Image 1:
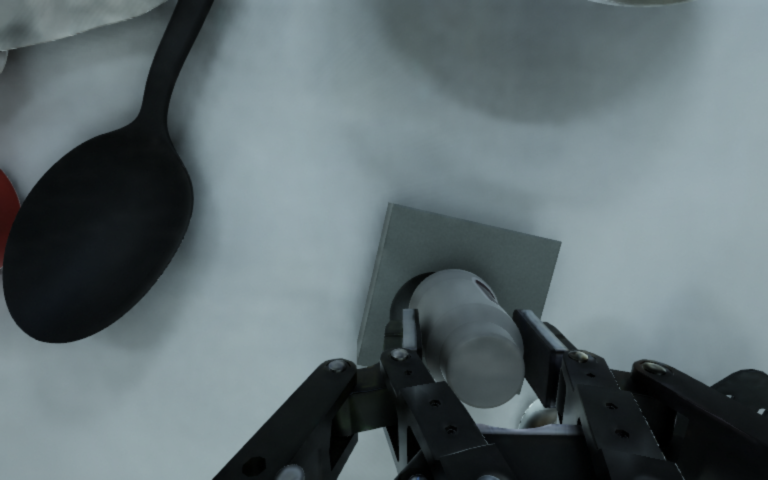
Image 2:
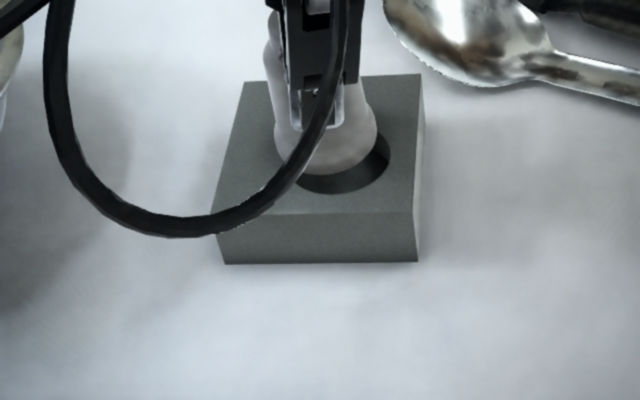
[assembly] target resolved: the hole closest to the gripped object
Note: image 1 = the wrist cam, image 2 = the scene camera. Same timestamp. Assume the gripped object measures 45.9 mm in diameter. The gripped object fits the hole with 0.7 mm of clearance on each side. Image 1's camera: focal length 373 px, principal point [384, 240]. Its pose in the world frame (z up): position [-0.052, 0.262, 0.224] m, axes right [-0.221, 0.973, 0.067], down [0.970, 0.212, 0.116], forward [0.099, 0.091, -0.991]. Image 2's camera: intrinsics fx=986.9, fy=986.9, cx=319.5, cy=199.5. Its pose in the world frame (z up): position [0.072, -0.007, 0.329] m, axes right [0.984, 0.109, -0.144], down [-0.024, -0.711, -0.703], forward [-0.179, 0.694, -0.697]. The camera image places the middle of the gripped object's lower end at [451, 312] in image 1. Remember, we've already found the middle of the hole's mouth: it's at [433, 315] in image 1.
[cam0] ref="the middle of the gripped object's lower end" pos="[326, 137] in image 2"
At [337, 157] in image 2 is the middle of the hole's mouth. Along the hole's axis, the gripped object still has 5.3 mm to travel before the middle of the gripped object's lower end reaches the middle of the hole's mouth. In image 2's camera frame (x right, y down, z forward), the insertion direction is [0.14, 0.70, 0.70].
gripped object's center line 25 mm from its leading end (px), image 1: [460, 327]
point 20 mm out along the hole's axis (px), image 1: [441, 328]
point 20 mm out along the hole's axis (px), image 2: [331, 123]
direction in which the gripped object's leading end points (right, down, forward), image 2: [0.16, 0.62, 0.76]
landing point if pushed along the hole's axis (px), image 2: [328, 146]
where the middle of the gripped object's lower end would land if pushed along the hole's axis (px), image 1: [449, 308]

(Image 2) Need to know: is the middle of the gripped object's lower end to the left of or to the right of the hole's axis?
left

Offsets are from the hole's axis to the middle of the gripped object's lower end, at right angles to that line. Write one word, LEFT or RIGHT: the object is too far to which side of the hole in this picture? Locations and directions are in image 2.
LEFT

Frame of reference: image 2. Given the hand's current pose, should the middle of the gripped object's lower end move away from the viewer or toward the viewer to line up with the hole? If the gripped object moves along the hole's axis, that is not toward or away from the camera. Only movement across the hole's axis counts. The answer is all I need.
toward

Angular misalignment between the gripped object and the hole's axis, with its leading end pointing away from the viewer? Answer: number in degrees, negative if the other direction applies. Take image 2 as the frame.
6

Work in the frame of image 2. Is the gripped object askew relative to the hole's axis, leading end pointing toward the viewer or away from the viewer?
away

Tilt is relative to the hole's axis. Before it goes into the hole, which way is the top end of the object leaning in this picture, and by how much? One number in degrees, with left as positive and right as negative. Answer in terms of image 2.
2°

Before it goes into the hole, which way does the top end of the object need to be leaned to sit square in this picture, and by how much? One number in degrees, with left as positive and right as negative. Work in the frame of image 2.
-2°

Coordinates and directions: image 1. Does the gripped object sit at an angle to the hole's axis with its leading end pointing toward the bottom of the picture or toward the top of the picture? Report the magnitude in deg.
2° down

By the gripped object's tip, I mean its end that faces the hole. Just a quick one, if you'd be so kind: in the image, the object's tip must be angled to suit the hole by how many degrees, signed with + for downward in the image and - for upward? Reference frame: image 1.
-2°

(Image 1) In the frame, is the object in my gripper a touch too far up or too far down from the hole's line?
up

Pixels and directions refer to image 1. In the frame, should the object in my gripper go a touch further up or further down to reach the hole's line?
down
